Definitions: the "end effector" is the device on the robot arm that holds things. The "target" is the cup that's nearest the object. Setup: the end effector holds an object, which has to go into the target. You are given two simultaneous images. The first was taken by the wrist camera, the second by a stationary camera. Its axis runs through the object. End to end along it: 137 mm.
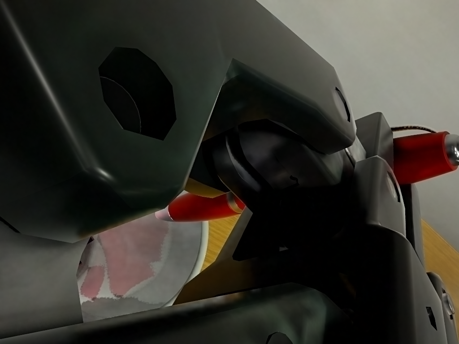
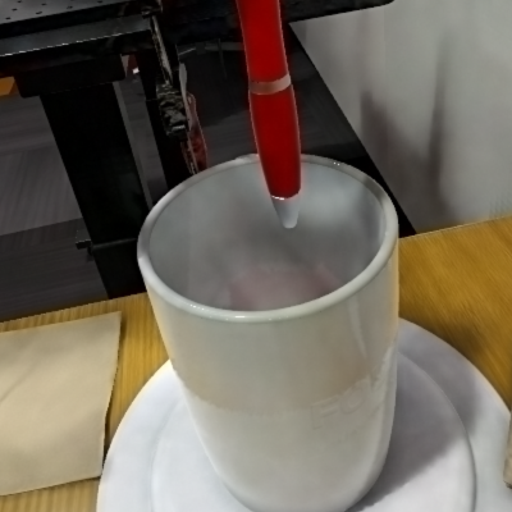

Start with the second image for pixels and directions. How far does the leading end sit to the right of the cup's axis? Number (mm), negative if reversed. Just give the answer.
8

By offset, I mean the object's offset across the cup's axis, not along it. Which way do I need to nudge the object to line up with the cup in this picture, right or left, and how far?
Left, 8 mm

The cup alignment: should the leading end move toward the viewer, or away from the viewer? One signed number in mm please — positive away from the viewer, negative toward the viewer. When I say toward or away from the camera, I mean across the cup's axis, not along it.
9

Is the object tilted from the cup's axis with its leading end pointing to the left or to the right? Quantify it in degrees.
1° right
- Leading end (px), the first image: [158, 214]
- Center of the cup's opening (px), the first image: [130, 220]
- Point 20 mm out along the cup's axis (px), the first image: [156, 213]
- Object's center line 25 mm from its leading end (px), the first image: [193, 206]
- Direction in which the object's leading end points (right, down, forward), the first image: [-0.68, 0.19, 0.71]
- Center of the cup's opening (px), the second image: [265, 221]
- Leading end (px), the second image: [289, 224]
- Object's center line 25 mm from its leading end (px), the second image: [280, 161]
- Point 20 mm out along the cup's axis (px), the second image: [257, 172]
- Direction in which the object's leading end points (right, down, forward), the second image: [0.14, 0.85, 0.51]
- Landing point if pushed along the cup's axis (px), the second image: [291, 234]
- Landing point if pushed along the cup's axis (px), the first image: [153, 215]
